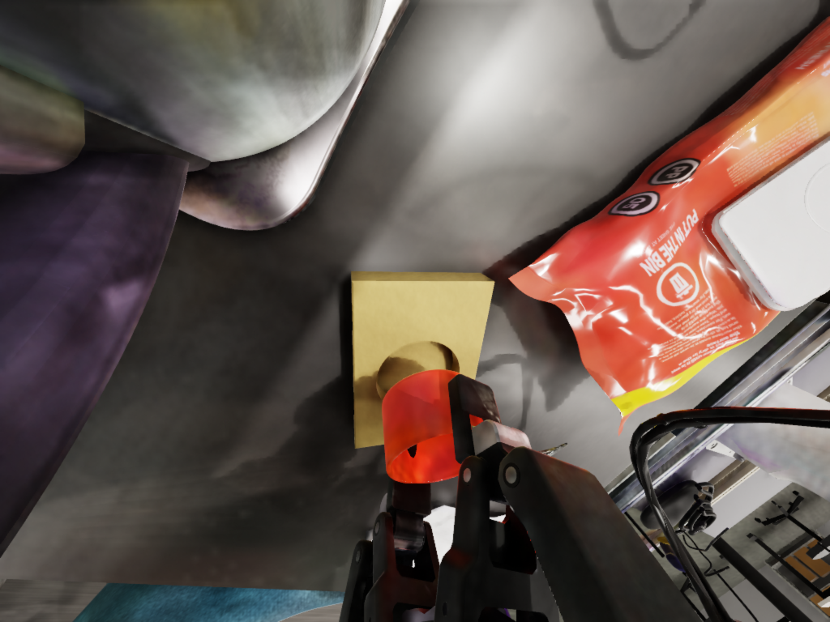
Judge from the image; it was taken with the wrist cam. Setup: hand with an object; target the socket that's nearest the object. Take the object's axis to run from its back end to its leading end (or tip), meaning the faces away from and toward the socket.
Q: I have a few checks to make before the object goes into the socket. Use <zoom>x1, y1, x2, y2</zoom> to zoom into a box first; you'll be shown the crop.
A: <zoom>360, 310, 550, 500</zoom>
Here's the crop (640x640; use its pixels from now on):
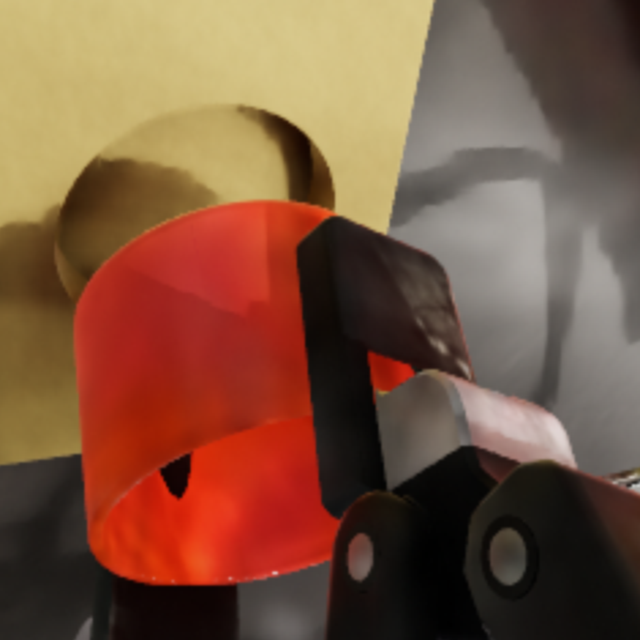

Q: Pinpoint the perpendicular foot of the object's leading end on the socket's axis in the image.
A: [223, 291]

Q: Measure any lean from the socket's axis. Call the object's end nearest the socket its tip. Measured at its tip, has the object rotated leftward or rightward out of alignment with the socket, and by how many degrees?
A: Rightward, 7°

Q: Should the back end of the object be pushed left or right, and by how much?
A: Right, 7°

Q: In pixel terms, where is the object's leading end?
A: [225, 290]

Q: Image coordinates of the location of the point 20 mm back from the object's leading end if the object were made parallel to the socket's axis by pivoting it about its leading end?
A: [262, 384]

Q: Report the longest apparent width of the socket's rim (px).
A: 290

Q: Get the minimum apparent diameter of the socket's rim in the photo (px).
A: 226

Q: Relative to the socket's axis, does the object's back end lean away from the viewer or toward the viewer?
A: away

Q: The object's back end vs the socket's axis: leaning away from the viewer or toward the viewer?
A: away

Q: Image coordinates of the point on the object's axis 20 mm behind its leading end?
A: [254, 407]

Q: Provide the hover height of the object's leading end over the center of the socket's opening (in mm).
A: 16

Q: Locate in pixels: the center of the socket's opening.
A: [199, 230]

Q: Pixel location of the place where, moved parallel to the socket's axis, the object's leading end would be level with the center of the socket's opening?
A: [201, 229]

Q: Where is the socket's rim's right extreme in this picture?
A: [331, 174]
